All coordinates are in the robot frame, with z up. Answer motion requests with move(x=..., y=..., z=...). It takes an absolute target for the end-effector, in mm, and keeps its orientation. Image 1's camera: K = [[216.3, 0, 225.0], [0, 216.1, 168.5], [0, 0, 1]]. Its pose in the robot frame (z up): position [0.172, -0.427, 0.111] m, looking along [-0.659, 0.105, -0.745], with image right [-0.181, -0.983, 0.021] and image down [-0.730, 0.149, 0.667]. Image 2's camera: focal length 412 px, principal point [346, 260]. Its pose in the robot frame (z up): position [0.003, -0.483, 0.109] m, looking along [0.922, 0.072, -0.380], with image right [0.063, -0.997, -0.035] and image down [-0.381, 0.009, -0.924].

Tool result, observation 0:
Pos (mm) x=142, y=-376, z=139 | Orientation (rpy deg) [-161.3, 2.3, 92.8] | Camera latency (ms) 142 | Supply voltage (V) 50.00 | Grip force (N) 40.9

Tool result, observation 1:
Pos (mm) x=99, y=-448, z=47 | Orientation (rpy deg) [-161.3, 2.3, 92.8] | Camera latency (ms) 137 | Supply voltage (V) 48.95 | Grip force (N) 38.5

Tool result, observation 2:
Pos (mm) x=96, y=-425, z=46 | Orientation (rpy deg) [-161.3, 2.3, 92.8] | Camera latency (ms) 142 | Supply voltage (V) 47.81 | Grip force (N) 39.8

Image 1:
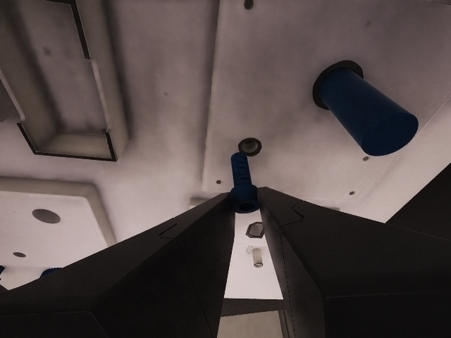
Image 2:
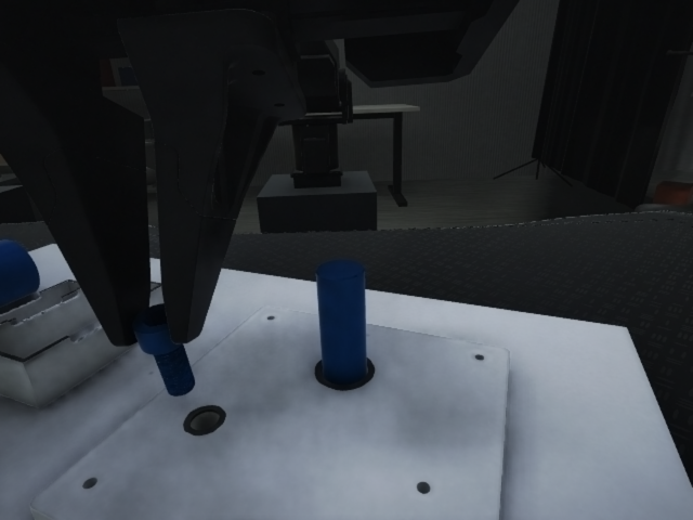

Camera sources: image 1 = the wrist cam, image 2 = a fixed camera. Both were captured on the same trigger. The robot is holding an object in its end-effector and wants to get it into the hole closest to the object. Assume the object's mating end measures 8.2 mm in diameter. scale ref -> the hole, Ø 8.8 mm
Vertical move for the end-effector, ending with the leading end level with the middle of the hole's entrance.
move(x=96, y=-425, z=35)
